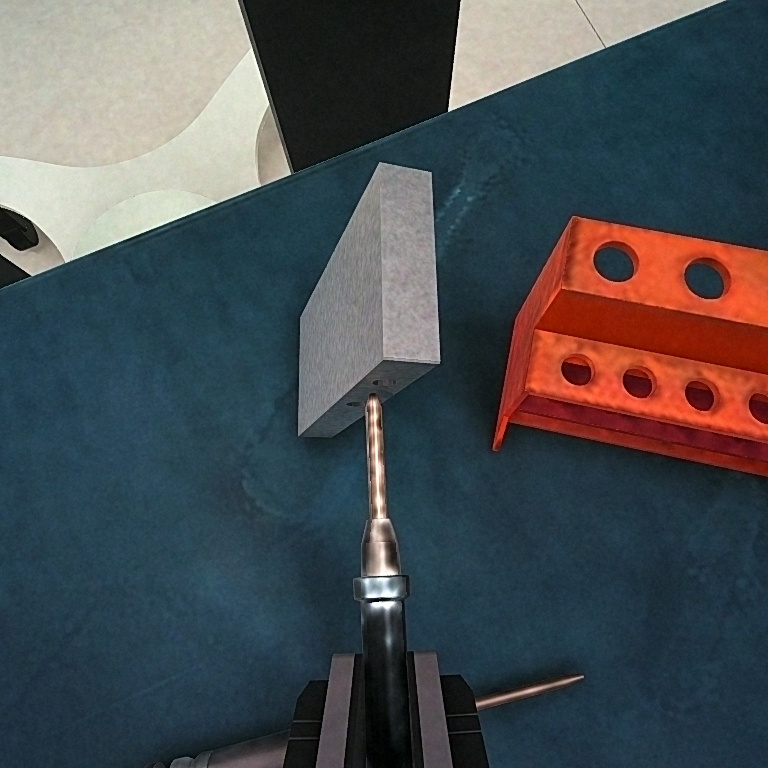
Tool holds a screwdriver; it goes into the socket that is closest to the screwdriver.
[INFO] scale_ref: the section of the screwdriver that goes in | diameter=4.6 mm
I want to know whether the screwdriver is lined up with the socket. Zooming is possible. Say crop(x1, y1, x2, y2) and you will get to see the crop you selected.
crop(300, 350, 450, 500)
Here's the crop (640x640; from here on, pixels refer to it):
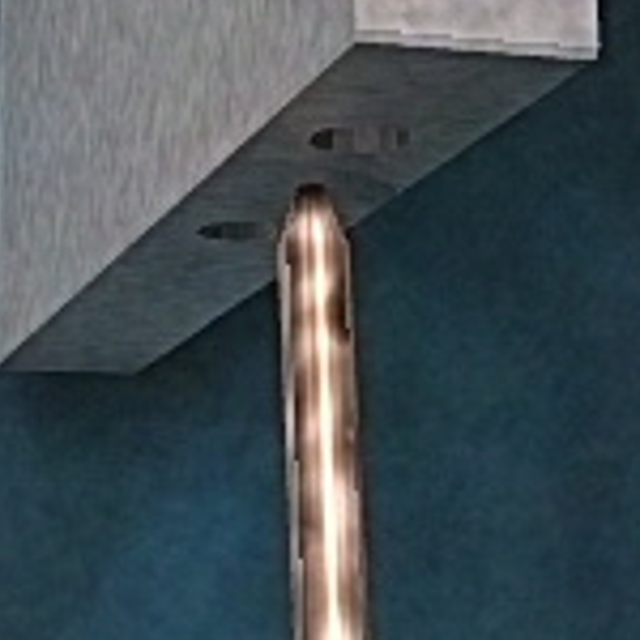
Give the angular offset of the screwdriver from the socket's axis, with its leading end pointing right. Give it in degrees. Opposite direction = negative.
-2
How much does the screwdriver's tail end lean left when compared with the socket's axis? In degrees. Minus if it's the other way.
-2
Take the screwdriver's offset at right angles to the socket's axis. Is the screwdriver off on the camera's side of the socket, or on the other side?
the other side
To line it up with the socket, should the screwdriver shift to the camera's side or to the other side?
the camera's side
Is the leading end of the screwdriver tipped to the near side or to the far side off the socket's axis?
Far side
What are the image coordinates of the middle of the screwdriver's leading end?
(310, 189)
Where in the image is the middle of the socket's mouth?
(361, 139)
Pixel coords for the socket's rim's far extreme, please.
(360, 152)
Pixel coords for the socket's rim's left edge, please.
(308, 140)
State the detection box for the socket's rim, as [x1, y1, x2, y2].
[309, 125, 412, 152]
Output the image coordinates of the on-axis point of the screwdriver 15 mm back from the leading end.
(321, 414)
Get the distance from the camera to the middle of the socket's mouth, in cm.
15.1 cm
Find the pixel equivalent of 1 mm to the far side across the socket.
4.1
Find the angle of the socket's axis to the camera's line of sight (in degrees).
75
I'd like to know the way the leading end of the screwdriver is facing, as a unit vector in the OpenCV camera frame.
[-0.05, -0.94, 0.34]
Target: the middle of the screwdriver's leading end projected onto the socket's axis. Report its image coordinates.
(361, 165)
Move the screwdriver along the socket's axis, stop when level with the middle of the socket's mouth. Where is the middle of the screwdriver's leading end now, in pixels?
(310, 164)
